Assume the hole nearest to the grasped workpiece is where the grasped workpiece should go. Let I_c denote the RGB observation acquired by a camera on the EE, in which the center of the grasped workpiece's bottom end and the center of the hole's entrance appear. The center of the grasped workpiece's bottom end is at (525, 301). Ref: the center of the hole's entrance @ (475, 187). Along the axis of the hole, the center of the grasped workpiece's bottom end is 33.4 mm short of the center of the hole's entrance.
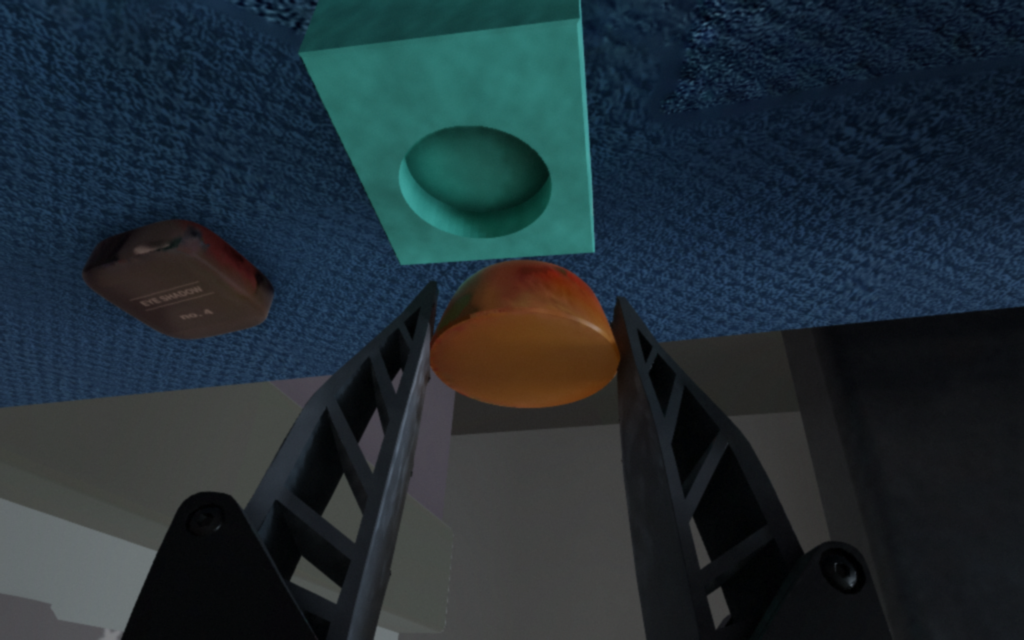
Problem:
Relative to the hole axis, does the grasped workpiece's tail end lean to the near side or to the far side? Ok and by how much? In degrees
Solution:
1° to the near side

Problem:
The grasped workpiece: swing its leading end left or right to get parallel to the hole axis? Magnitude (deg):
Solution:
0°

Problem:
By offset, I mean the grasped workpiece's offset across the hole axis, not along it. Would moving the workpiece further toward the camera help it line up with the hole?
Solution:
Yes
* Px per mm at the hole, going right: 4.0
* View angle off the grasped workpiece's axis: 54°
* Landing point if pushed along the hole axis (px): (529, 194)
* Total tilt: 1°
